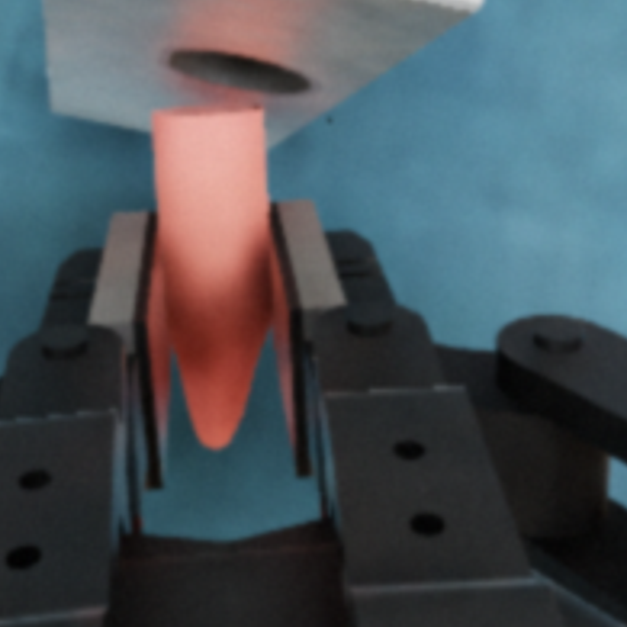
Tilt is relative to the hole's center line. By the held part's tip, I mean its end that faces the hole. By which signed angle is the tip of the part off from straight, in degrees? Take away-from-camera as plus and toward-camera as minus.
-16°
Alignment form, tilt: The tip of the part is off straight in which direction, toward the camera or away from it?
The tip is off straight by 16° toward the camera.
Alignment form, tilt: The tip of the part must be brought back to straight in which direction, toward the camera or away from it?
The tip must be brought back 16° away from the camera.
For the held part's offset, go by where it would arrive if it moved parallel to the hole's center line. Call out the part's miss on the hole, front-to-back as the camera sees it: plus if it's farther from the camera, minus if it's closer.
+12.8 mm
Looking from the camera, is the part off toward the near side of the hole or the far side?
Far side
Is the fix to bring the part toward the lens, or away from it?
Toward the lens, 12.8 mm.
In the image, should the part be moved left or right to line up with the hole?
Right
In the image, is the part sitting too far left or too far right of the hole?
Left
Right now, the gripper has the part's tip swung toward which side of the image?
Left
